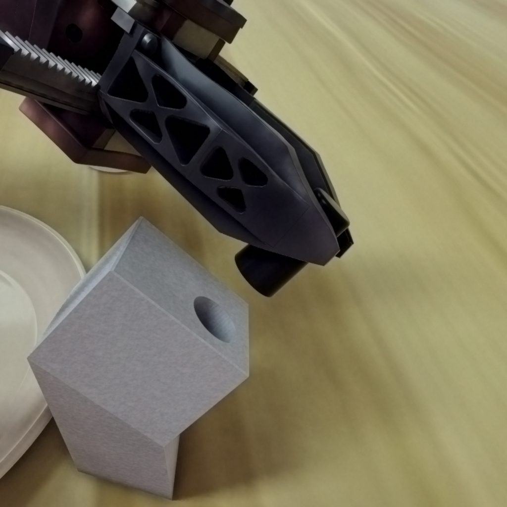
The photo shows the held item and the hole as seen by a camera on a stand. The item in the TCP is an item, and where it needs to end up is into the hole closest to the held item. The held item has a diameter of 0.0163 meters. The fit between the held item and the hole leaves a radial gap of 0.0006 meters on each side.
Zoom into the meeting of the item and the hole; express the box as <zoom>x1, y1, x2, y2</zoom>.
<zoom>170, 150, 430, 410</zoom>
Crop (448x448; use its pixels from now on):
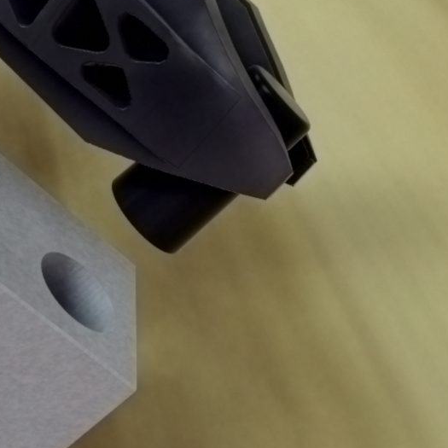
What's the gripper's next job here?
Shift the item 2 mm down in the image. Then push it straight in.
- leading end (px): (145, 216)
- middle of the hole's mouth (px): (79, 291)
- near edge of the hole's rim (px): (62, 307)
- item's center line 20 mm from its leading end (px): (234, 138)
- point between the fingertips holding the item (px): (292, 178)
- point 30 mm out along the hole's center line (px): (203, 179)
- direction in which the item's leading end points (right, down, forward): [-0.71, 0.63, 0.30]
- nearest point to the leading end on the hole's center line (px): (152, 224)
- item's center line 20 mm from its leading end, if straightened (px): (232, 136)
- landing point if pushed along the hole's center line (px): (71, 283)
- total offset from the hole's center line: 2 mm
